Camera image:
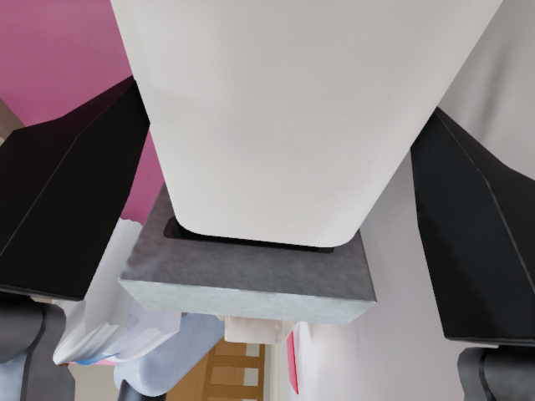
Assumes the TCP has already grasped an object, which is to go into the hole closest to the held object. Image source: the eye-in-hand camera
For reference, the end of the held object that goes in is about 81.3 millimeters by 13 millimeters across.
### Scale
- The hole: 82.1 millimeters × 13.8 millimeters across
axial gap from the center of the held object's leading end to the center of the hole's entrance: 6.8 mm
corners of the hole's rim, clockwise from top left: [177, 215], [325, 230], [328, 252], [169, 237]
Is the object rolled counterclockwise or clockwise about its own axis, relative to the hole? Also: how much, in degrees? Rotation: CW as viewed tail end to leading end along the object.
clockwise, 1 degree
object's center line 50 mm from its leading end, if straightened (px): [278, 154]
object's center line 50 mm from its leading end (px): [276, 155]
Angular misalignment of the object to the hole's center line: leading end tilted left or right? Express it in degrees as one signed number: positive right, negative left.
1
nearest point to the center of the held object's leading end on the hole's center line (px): [251, 226]
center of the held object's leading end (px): [264, 233]
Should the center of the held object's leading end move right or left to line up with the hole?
left
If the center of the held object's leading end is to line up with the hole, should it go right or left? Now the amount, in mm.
left, 6.9 mm
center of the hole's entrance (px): [251, 233]
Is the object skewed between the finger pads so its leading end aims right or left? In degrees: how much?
left, 1 degree
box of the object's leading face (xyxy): [194, 217, 332, 249]
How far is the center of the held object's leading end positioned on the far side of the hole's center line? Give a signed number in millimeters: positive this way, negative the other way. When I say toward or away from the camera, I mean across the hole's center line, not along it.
-3.1
